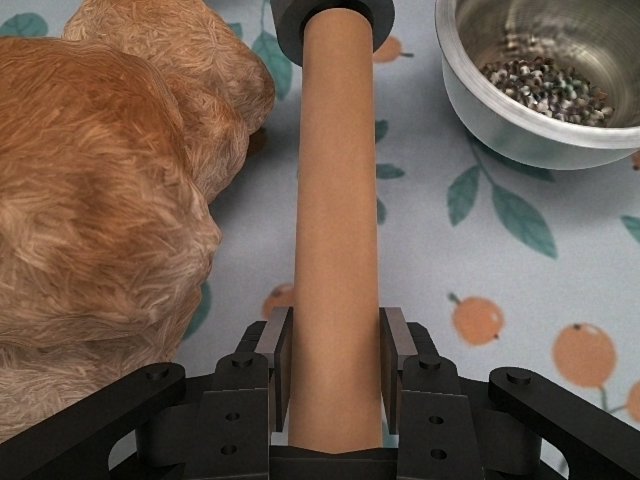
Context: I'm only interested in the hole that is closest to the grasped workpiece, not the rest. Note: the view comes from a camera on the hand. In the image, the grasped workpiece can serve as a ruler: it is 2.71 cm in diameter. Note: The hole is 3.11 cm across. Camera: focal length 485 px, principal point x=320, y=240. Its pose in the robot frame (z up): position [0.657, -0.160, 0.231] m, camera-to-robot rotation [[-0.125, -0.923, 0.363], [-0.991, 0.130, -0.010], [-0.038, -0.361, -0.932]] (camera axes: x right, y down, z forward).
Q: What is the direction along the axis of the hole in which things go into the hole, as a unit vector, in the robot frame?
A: [1.00, 0.06, 0.00]
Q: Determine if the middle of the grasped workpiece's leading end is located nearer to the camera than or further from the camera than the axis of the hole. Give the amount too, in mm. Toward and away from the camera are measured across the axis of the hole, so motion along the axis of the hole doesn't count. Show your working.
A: Leading end at x=338, y=33, hole at x=336, y=29
Gap along the axis ≈ 4.6 mm
Pushed straight in, it lands at x=335, y=24
Its miss has a component of 5.0 px nearer to the camera
Scale that way ≈ 1.85 px/mm
Offset = 5.0 / 1.85 = 2.7 mm
Answer: Nearer, 2.7 mm
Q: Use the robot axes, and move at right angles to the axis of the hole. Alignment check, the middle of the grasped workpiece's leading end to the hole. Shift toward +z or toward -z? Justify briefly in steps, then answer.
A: Move to the right ≈ -0.3 mm, along [0.06, -0.98, 0.18]
Move further from the camera ≈ 2.7 mm, along [0.01, -0.18, -0.98]
z: -0.3 × 0.18 + 2.7 × -0.98 = -2.7 mm
Answer: -z
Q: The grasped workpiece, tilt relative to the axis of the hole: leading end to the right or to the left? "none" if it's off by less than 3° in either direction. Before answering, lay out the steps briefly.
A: Leading end at x=338, y=33
50 mm back along its center line: x=337, y=141
If it were straight, that would be at x=365, y=138
The difference has a component of 27.6 px to the left
At about 2.78 px/mm, that's 27.6 / 2.78 = 9.9 mm
Its rear end leans asin(9.9 / 50) = 11° that way, so its leading end points to the right
Answer: Right
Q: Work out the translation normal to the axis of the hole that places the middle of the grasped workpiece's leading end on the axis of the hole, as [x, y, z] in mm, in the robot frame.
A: [0.0, -0.2, -2.7]
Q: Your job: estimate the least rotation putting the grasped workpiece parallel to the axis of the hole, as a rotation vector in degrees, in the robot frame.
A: [0, 0, 12]
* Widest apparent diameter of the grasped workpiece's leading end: 68 px
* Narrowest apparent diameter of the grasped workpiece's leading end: 51 px
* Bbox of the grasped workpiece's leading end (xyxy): [304, 5, 372, 57]
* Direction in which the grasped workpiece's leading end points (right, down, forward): [0.02, -0.93, 0.36]
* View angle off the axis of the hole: 46°
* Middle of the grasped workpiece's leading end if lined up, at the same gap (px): x=338, y=38
